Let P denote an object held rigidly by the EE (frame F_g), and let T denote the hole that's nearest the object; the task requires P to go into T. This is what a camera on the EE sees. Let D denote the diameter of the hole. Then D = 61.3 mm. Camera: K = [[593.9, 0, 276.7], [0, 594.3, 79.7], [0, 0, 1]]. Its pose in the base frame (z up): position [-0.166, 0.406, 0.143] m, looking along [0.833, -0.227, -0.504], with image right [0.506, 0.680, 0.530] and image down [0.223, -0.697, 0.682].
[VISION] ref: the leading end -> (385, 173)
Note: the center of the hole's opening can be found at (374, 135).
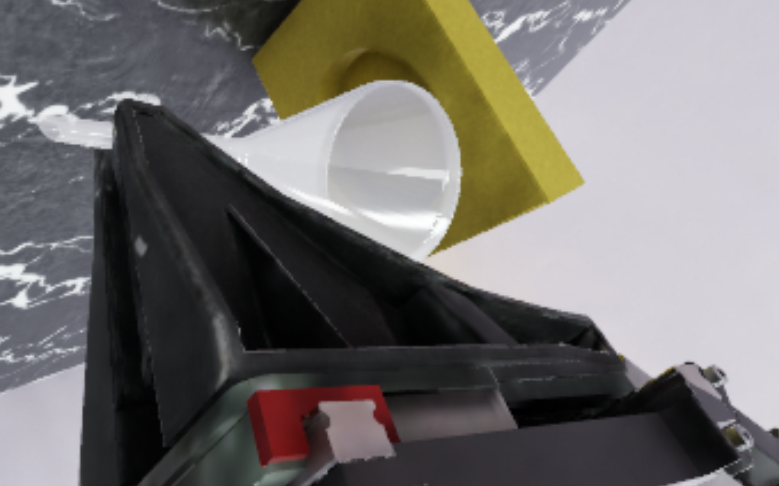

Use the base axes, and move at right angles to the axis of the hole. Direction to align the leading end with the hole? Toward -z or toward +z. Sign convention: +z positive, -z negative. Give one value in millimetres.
-16.4

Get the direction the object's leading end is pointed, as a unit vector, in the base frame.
[0.91, 0.31, 0.29]

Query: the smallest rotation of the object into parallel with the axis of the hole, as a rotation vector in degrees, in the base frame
[-8, 15, 10]

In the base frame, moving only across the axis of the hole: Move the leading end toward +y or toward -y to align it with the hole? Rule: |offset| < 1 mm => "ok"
-y

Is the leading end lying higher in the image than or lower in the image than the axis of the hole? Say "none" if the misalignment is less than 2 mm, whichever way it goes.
lower

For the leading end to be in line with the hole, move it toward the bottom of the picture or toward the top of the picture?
up

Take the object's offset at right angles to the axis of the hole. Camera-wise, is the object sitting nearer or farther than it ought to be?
nearer

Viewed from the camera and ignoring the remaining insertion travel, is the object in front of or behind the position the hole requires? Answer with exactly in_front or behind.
in_front

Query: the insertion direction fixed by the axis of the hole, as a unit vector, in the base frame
[0.87, 0.49, 0.00]

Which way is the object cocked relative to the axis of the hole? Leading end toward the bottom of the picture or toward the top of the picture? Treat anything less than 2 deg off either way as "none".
down
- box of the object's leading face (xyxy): [326, 81, 461, 271]
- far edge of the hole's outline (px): (320, 154)
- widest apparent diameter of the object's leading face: 190 px
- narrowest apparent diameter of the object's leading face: 135 px
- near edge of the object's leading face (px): (460, 152)
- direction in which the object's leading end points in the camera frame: [0.82, 0.18, 0.54]
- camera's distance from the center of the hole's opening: 21.2 cm
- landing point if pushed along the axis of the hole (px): (407, 165)
